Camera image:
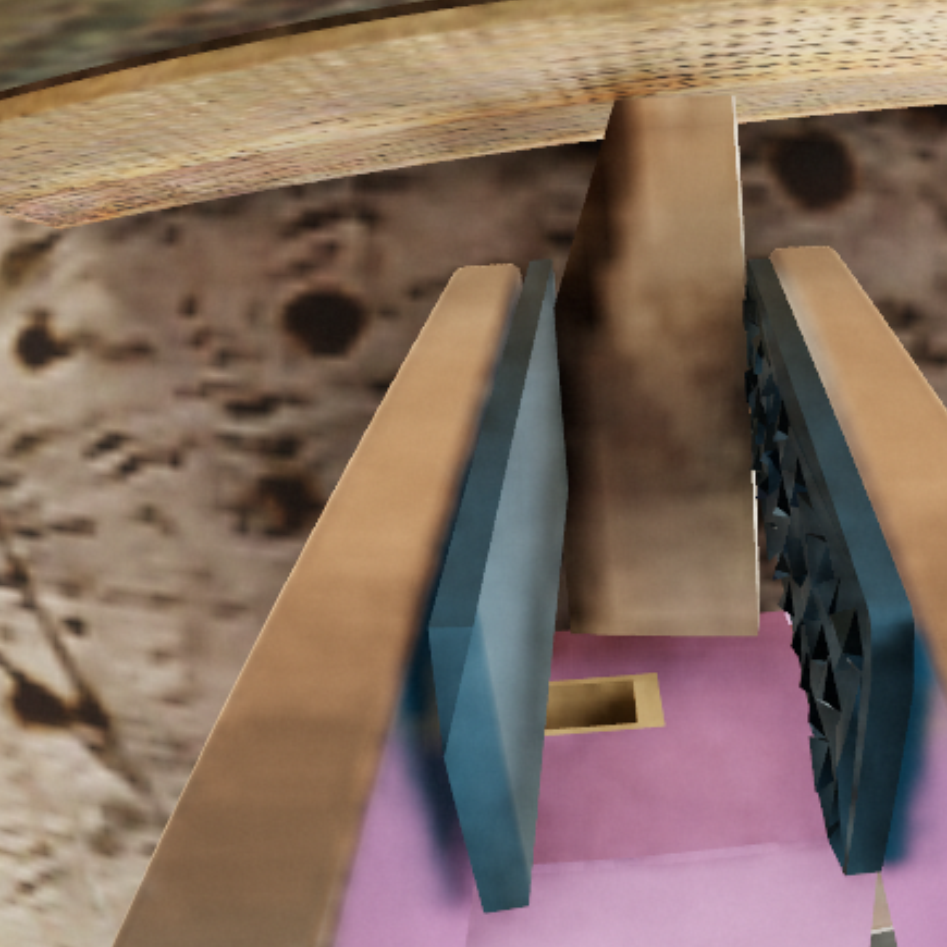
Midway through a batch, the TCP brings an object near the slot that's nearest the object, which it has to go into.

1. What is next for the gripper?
Turn the object 11 degrees counterclockwise, as seen from its back end. Shift the object 14 mm left and 5 mm towards the camera. Then slide it straight in.
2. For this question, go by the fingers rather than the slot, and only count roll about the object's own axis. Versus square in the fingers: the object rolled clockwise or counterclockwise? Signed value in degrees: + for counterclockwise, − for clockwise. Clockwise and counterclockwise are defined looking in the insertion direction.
-8
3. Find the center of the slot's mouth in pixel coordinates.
[531, 708]
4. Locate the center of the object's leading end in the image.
[666, 622]
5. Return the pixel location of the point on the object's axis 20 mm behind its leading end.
[655, 427]
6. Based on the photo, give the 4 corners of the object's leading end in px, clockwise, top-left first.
[582, 607], [759, 608], [758, 636], [571, 634]
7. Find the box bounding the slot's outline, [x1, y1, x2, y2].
[424, 679, 638, 736]
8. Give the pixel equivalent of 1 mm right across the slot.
10.5
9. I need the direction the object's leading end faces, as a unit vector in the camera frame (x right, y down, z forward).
[0.06, 0.97, 0.24]
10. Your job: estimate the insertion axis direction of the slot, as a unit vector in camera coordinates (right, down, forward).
[0.07, 0.97, 0.25]
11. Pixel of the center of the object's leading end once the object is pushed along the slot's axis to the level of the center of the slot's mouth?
[669, 666]
